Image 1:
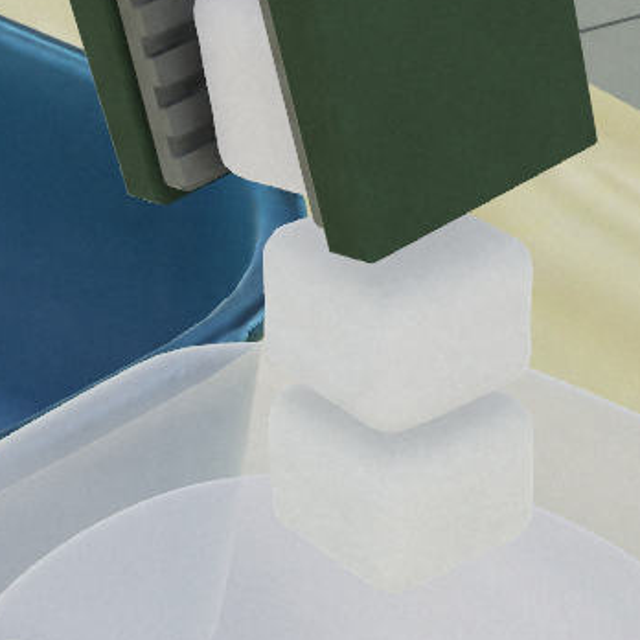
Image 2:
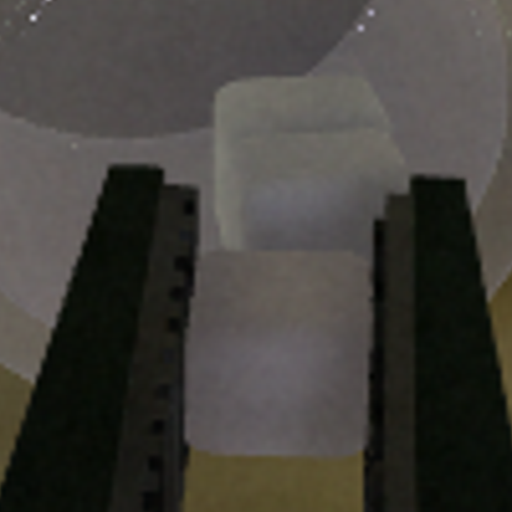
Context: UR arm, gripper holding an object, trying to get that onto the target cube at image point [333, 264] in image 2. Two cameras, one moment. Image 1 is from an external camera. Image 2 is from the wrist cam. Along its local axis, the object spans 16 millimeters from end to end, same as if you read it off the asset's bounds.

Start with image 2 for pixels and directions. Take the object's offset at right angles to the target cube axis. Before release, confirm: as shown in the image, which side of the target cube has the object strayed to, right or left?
Left

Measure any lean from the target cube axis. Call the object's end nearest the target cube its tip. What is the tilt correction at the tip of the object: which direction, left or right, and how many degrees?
Left, 12°
